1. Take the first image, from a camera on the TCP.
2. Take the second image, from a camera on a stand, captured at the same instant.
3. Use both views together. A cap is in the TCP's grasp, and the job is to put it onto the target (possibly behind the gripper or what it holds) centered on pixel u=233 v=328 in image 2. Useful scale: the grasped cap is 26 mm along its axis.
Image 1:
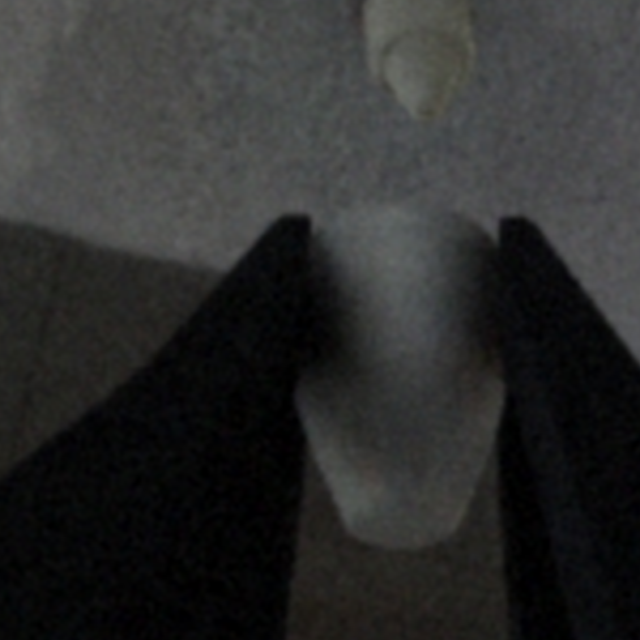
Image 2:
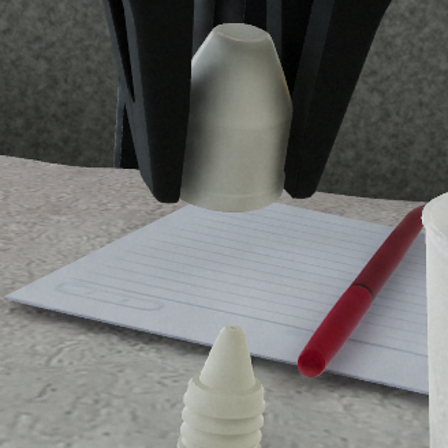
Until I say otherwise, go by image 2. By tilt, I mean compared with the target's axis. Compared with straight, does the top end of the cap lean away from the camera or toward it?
toward
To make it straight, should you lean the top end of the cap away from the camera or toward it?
away
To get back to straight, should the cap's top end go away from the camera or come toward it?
Away
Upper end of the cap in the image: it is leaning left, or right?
right
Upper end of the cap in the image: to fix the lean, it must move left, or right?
left
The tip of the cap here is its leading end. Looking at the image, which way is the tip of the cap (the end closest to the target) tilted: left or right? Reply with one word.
left
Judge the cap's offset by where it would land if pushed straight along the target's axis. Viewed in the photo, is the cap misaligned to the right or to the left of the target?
Left
